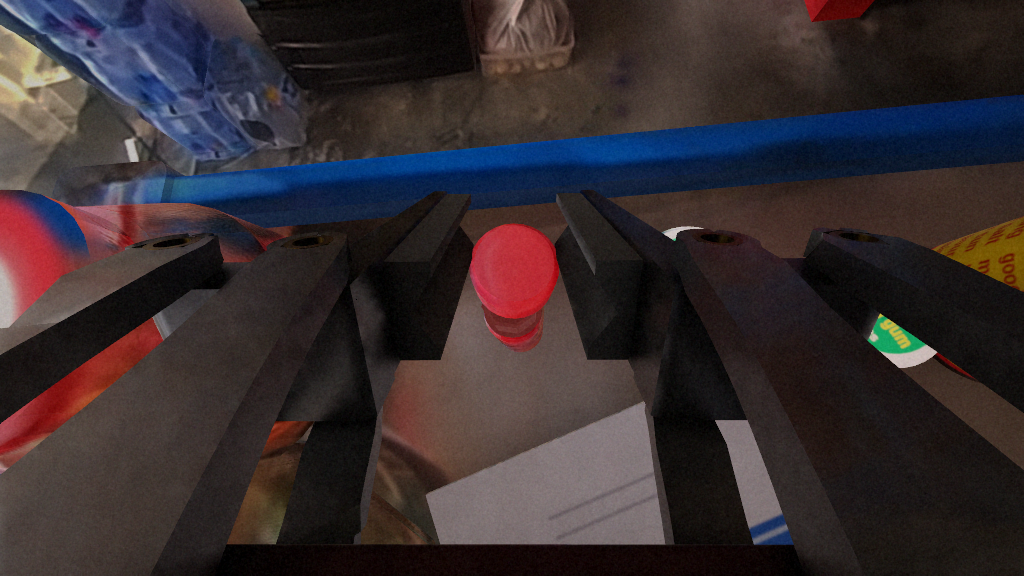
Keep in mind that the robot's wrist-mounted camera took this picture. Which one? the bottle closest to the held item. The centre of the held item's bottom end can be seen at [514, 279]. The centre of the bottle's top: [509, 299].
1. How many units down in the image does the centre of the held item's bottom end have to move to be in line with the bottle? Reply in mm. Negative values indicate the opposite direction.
3.7

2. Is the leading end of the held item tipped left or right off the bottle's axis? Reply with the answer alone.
Left
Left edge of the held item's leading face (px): [474, 279]
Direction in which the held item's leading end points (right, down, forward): [0.01, 0.25, 0.97]
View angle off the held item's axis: 16°

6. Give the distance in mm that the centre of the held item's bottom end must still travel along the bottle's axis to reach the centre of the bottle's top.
Unclear from nearly end-on: roughly 14 to 30 mm. A look from the side would settle it.
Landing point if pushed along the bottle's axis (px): [517, 291]
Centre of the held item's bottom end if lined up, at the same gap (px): [505, 289]
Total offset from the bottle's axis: 4.8 mm
